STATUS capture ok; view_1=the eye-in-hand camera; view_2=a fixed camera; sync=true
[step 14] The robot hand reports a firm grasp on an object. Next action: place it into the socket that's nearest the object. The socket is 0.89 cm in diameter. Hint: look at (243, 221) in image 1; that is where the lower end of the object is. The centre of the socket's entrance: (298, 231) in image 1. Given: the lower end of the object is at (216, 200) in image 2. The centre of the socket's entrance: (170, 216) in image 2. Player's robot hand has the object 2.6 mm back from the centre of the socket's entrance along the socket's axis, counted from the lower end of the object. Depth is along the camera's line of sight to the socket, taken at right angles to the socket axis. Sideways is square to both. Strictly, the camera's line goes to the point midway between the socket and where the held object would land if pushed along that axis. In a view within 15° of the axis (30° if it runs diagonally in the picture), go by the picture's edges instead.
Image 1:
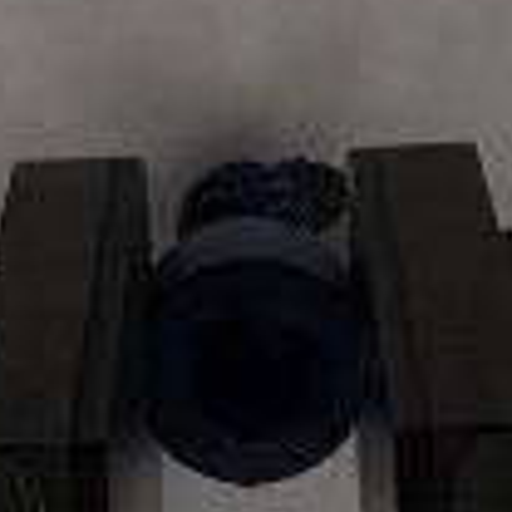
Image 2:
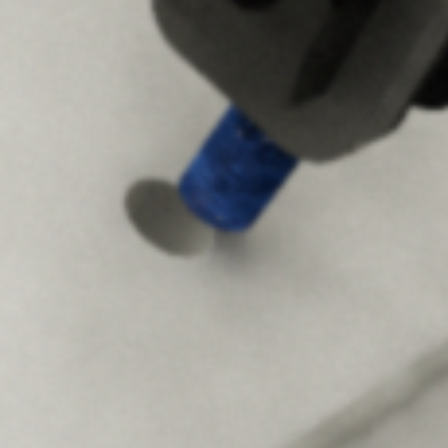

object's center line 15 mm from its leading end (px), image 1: (247, 297)
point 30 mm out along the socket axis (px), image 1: (311, 395)
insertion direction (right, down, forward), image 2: [-0.38, 0.70, 0.61]
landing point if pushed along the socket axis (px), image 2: (203, 218)
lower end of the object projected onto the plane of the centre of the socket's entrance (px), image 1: (243, 209)

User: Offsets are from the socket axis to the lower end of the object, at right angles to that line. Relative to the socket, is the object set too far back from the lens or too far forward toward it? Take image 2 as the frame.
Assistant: Too far back from the lens, 2.6 mm.

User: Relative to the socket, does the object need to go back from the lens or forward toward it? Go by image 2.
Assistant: Forward toward the lens, 2.6 mm.

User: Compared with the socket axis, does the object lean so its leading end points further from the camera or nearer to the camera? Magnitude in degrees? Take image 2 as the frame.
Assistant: 0.5° further
